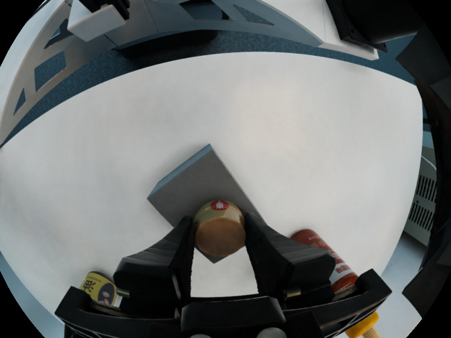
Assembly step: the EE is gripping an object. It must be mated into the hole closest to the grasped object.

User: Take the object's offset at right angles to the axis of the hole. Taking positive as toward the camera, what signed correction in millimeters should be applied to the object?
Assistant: -5.3 mm
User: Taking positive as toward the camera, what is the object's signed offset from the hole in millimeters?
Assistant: +5.3 mm
